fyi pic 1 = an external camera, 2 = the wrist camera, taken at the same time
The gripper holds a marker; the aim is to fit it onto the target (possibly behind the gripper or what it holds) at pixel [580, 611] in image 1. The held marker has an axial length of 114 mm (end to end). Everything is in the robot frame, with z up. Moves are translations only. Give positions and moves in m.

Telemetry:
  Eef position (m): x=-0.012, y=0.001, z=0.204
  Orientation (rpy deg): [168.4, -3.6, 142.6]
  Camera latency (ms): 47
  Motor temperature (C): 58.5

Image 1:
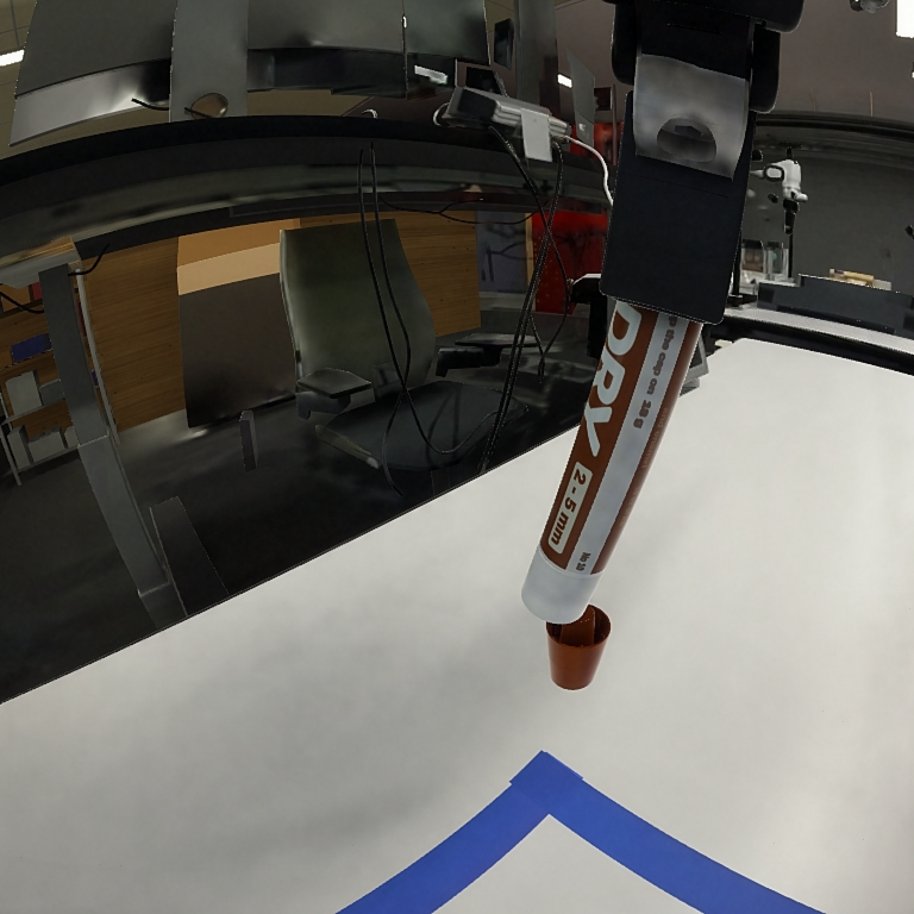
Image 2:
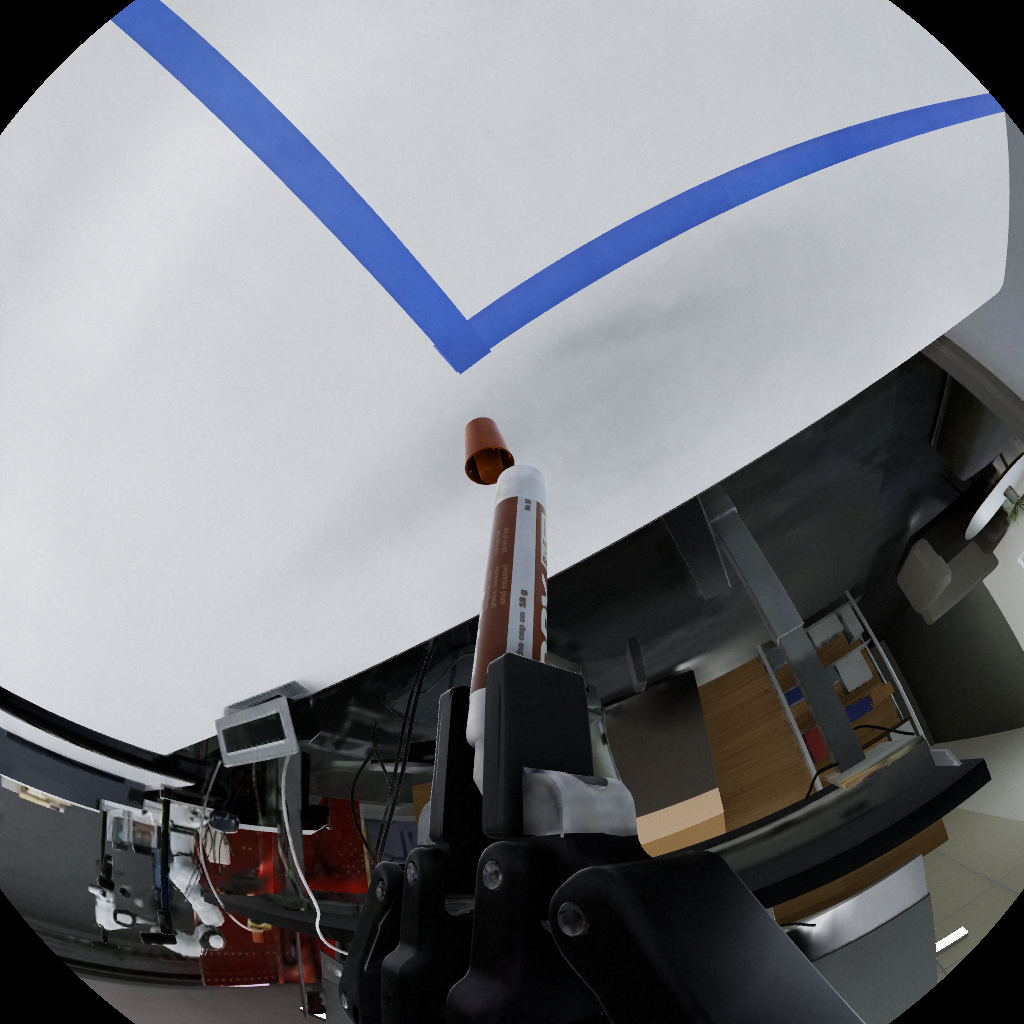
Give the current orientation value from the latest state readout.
[168.4, -3.6, 142.6]
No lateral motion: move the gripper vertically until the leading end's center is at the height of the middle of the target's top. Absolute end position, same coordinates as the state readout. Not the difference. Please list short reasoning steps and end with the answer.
Now at x=-0.012, y=0.001, z=0.204
Move by x=0.000, y=0.000, z=-0.009
x: -0.012 + 0.000 = -0.012
y: 0.001 + 0.000 = 0.001
z: 0.204 - 0.009 = 0.195
Answer: x=-0.012, y=0.001, z=0.195
